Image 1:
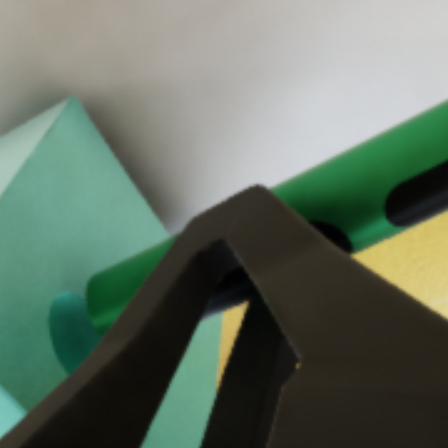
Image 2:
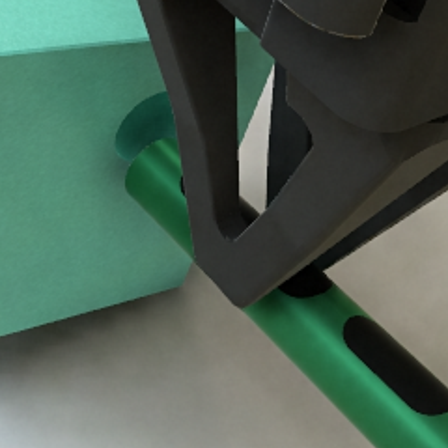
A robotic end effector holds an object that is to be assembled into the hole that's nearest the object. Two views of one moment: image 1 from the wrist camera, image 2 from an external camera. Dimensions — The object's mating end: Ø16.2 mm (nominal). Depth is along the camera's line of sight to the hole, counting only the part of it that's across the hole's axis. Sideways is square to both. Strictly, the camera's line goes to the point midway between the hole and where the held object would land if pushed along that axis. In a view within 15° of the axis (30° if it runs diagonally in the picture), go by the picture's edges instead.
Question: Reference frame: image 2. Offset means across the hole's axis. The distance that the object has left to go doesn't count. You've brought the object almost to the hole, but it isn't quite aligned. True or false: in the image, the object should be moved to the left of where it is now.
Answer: False
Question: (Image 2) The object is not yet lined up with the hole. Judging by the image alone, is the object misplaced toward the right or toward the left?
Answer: Toward the left
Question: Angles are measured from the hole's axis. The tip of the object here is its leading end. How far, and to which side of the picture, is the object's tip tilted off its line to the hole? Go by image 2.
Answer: 5.8° to the left
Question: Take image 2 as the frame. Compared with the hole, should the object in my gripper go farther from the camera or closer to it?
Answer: It should go closer to the camera.
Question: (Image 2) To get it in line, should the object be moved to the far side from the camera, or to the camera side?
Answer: To the camera side, 5 mm.
